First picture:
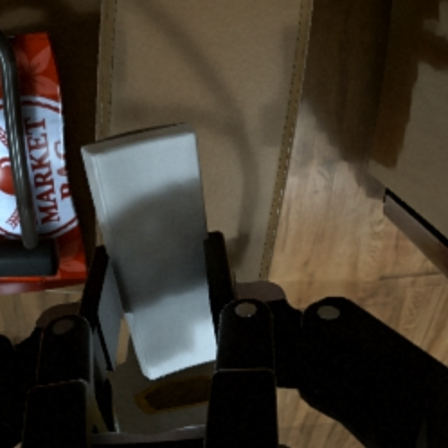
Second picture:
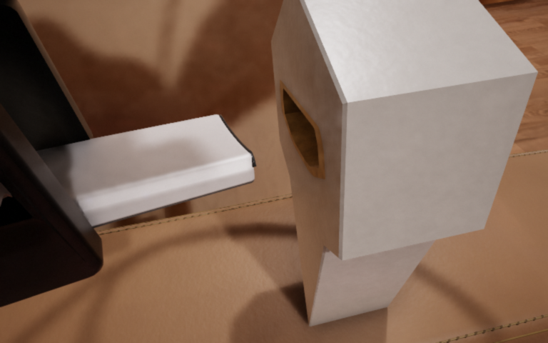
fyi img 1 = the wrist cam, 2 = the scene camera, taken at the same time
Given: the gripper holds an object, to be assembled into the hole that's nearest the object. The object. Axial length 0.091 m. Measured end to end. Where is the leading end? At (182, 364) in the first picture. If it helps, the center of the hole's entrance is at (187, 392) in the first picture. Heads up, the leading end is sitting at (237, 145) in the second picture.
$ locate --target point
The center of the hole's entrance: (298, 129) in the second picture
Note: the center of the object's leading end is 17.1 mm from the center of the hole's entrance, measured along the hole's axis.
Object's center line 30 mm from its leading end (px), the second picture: (113, 175)
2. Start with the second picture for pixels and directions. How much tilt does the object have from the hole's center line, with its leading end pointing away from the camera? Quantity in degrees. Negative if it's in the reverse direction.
12
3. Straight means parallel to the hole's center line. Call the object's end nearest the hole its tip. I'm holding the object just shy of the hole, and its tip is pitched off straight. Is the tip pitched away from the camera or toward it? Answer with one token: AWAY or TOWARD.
AWAY
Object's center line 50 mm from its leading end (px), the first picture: (161, 258)
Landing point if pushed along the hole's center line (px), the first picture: (180, 393)
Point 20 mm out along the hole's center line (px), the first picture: (191, 357)
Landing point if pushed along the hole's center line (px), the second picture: (301, 134)
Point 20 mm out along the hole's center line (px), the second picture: (225, 141)
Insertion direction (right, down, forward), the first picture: [-0.09, 0.90, 0.43]
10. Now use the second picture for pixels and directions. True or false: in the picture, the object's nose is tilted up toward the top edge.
True
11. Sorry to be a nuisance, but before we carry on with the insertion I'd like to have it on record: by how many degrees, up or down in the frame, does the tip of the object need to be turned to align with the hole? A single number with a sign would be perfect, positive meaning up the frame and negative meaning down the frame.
-4°
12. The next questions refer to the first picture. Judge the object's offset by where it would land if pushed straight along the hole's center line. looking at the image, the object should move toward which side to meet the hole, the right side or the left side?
the right side
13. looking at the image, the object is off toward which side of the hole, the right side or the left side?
the left side
